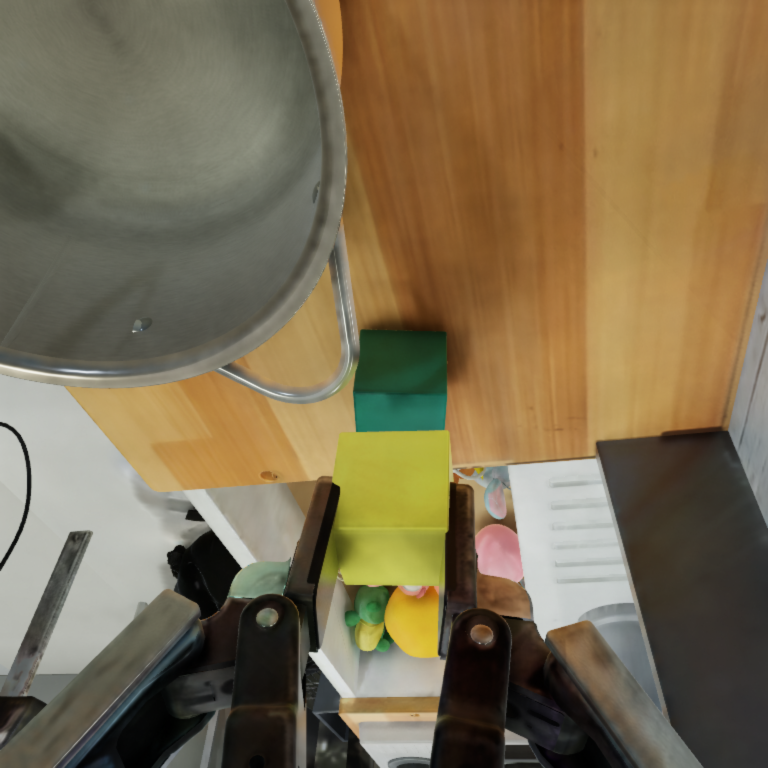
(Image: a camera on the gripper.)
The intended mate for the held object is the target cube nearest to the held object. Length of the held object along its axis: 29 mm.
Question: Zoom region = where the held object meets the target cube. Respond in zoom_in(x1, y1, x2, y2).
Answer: zoom_in(210, 230, 670, 690)
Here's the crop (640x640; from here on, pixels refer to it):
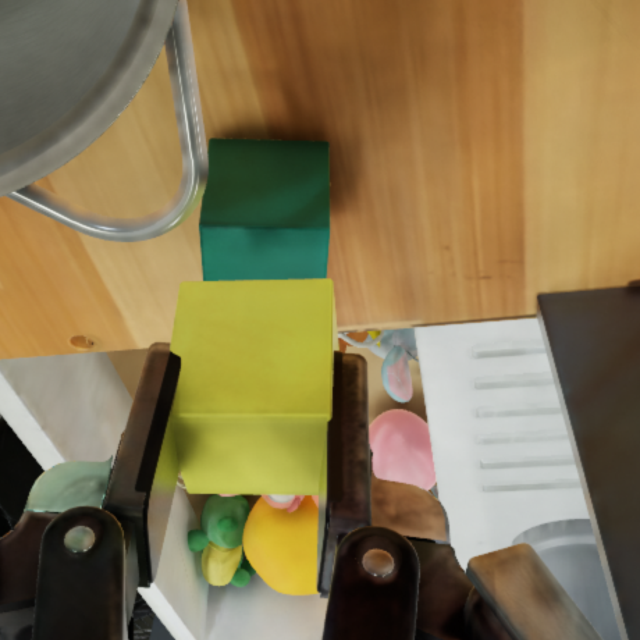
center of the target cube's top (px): [264, 269]
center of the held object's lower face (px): [263, 324]
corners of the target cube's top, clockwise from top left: [197, 224], [331, 229], [324, 309], [203, 305]
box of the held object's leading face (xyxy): [179, 276, 340, 365]
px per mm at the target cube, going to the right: 4.3
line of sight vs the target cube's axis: 51 degrees
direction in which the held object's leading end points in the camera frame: [0.08, -0.73, 0.67]
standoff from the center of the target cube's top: 0.029 m
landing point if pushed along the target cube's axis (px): [269, 217]
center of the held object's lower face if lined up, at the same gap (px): [258, 373]
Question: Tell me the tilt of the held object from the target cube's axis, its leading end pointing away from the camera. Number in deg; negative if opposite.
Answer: 0
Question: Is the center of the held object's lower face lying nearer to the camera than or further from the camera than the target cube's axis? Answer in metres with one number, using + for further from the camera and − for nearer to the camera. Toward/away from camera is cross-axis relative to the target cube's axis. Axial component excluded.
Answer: -0.018
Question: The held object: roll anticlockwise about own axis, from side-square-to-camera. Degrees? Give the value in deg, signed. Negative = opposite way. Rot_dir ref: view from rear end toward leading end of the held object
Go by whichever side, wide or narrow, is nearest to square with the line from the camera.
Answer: 9
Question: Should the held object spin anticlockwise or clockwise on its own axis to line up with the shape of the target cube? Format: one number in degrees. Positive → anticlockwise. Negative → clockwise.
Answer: -6
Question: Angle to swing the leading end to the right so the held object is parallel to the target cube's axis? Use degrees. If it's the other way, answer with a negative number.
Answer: -1
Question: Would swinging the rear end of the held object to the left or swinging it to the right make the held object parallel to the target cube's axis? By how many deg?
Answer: right, 1 degree
